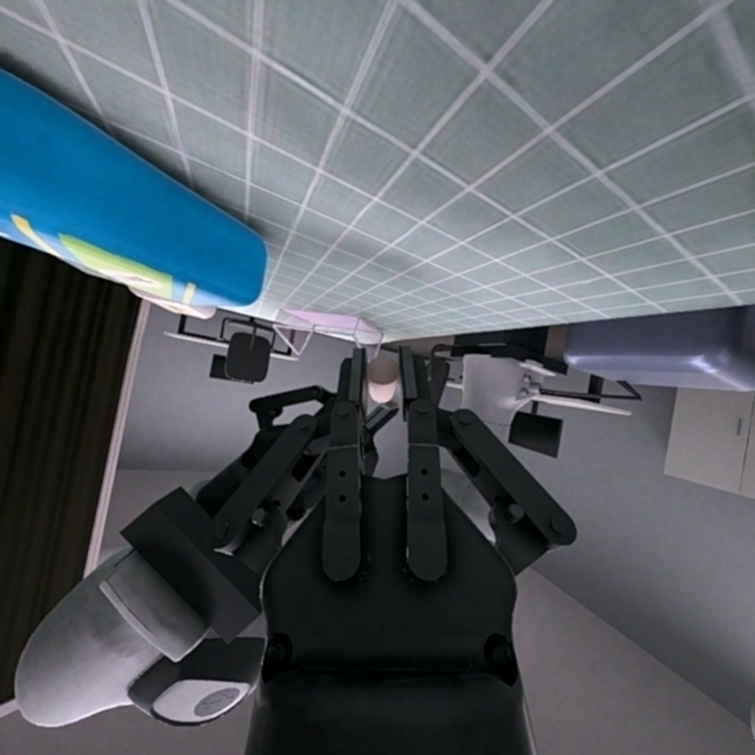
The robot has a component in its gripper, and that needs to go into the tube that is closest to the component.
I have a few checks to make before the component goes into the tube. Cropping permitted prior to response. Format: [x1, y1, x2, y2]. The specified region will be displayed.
[330, 340, 430, 440]
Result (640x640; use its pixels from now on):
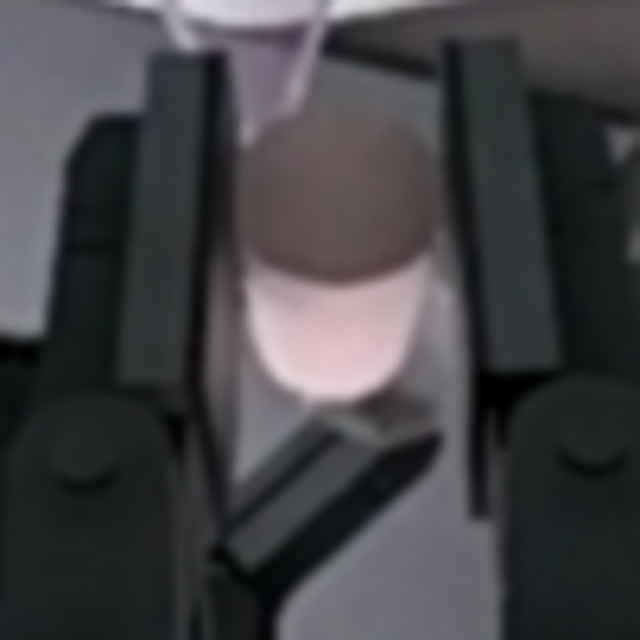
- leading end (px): [332, 332]
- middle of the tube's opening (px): [386, 351]
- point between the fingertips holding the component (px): [339, 167]
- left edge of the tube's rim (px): [305, 352]
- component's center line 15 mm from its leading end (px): [335, 259]
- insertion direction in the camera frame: [-0.09, 0.00, 1.00]
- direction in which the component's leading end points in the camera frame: [0.00, 0.51, 0.86]

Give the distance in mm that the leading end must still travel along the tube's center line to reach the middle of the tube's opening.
Unclear from nearly end-on: roughly 0 to 16 mm. A side view would help.
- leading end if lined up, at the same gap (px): [393, 355]
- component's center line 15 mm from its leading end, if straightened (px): [349, 341]
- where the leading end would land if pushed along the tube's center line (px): [327, 329]

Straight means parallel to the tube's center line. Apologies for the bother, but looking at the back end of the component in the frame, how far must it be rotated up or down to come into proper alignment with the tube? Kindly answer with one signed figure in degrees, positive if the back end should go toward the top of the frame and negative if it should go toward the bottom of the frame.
-31°

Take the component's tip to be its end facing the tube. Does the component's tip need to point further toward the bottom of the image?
No

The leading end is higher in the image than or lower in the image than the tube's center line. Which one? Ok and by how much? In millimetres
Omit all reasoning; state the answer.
2.4 mm higher

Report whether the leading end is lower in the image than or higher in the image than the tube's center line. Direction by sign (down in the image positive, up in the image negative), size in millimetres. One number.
-2.4

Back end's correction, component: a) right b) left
a

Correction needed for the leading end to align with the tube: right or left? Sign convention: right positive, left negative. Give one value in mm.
6.2

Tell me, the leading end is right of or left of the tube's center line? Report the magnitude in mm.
6.2 mm left
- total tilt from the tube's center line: 31°
